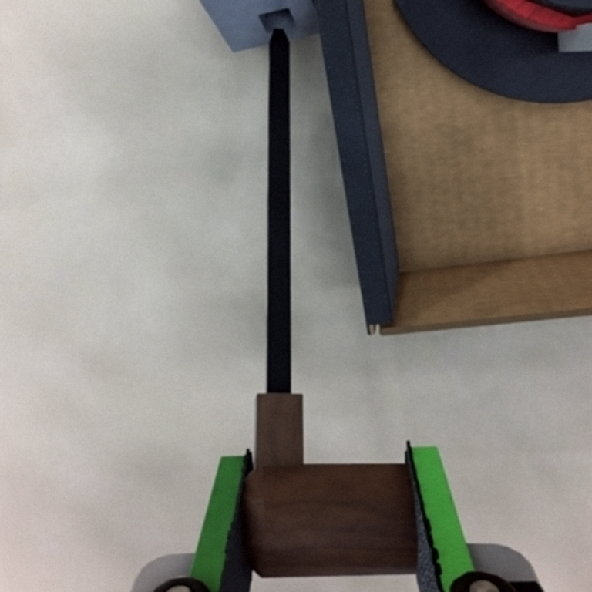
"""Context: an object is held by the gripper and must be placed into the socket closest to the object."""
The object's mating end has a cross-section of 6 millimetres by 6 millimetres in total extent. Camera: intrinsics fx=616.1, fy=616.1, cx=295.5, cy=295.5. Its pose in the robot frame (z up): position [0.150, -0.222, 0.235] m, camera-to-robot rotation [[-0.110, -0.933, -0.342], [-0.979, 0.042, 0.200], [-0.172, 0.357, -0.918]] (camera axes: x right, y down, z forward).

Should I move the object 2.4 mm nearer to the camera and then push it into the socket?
Not yet. Swing the object's tail end 4 degrees to the right and 6 degrees further from the camera, pivoting on its leading end. Twist it 21 degrees anticlockwise, as seen from its tail end. Then make that move, and guide it straight in.
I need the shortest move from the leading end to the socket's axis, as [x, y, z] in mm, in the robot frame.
[1.2, -0.4, 2.0]
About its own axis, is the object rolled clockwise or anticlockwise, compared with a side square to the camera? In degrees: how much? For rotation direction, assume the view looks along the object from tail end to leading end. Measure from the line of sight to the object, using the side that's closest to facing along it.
clockwise, 5 degrees
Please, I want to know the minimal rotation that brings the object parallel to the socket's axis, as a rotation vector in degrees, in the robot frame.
[2, -6, 2]
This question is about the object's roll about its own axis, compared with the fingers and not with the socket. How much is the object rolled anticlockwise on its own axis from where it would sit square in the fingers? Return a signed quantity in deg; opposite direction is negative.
-10
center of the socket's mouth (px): [277, 20]
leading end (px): [278, 31]
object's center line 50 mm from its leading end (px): [278, 187]
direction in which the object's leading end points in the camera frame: [-0.01, -0.96, 0.28]
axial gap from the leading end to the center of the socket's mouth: 1.6 mm
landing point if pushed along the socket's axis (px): [278, 26]
